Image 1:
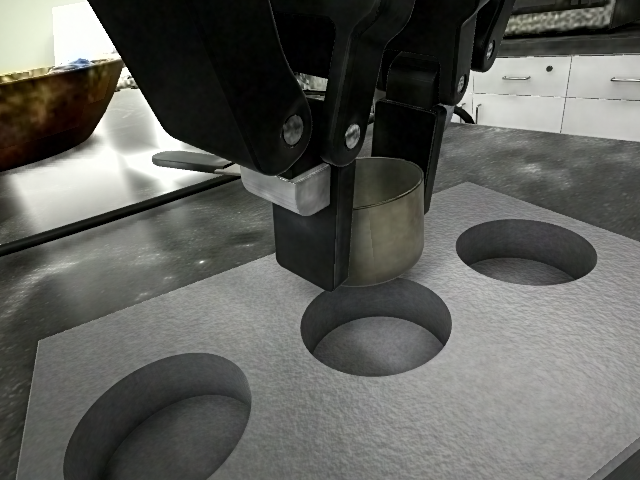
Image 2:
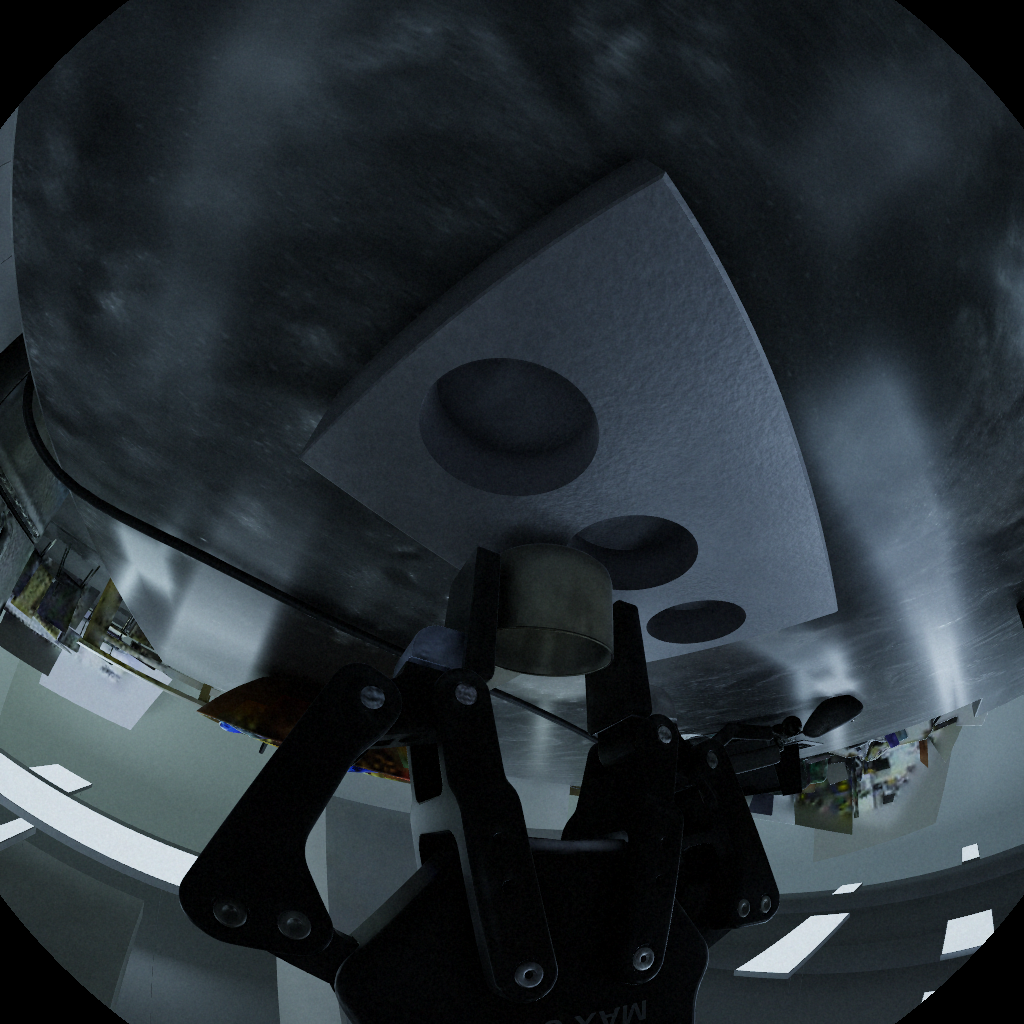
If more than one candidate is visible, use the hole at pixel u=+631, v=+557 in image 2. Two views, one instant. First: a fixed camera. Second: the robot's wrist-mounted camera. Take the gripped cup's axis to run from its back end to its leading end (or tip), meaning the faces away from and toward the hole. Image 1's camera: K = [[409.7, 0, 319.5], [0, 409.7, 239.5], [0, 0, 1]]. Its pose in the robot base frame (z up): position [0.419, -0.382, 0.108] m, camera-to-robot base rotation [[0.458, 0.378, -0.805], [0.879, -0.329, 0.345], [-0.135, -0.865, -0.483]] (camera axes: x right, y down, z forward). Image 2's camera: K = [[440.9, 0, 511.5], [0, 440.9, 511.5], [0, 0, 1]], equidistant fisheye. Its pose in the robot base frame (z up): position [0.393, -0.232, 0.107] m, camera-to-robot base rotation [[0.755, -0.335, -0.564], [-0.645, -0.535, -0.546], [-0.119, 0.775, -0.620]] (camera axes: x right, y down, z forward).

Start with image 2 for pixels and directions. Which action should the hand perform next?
Move the gripped cup 26 mm to the right and 3 mm nearer to the camera. Then slide it straight in.
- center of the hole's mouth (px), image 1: x=373, y=318
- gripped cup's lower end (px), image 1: x=362, y=257
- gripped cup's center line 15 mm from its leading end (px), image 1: x=357, y=217
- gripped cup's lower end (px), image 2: x=548, y=572
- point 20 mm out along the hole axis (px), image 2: x=633, y=615
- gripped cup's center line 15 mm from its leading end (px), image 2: x=544, y=616
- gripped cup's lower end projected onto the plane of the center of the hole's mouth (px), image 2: x=549, y=561
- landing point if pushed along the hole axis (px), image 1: x=363, y=268
